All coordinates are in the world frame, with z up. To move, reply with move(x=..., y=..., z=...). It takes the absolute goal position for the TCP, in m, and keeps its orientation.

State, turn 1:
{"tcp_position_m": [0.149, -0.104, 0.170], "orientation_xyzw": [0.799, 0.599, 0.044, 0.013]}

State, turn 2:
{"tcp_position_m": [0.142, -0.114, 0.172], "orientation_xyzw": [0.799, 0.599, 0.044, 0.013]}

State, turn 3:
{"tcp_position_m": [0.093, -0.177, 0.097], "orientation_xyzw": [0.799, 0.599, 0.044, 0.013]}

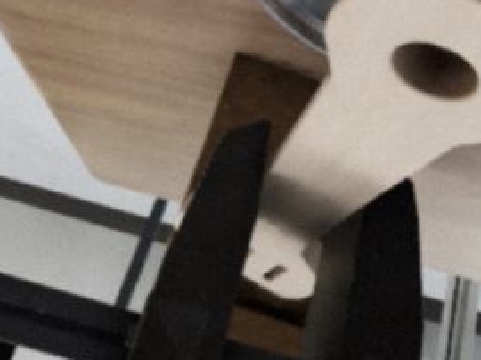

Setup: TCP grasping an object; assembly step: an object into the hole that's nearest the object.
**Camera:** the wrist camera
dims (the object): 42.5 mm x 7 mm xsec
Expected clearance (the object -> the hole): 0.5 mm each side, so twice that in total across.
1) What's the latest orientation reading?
[0.799, 0.599, 0.044, 0.013]

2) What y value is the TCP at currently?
-0.177

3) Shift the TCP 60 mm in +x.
move(x=0.153, y=-0.177, z=0.097)
